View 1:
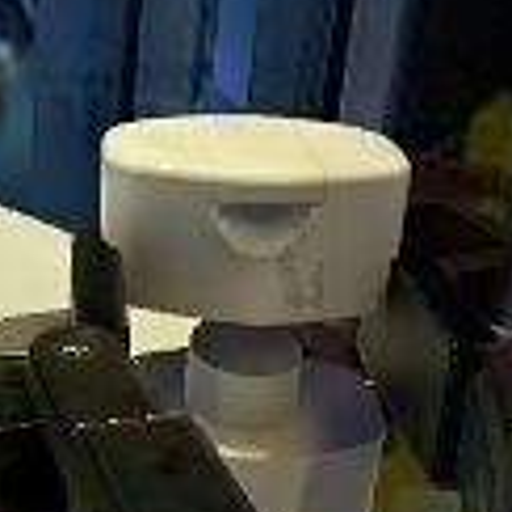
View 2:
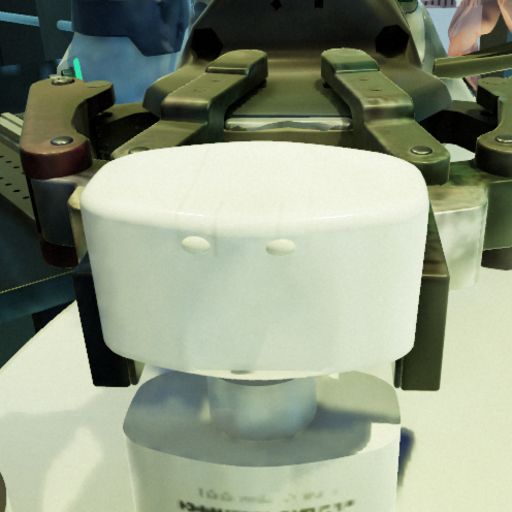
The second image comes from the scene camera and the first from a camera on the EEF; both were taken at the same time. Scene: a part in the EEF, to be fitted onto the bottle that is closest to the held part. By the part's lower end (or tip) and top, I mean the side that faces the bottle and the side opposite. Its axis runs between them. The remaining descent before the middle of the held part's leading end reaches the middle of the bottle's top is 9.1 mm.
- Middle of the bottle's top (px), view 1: (245, 343)
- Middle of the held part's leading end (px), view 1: (241, 279)
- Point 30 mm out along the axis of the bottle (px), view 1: (264, 170)
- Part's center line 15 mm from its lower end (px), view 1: (249, 192)
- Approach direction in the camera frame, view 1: [-0.03, 0.93, 0.36]
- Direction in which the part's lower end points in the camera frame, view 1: [-0.02, 0.95, 0.31]
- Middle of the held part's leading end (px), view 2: (260, 319)
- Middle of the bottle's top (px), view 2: (260, 354)
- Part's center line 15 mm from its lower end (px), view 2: (257, 230)
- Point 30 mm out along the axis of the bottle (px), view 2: (253, 178)
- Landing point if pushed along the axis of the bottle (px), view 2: (263, 369)
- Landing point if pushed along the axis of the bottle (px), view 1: (236, 328)
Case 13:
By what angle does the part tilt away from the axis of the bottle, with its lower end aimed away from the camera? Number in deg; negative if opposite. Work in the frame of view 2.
+3
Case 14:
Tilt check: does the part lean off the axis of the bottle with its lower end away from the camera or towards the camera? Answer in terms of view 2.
Away
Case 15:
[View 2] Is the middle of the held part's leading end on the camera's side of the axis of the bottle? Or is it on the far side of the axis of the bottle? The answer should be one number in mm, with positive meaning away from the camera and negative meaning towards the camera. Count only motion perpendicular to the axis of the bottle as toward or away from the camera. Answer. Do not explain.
-4
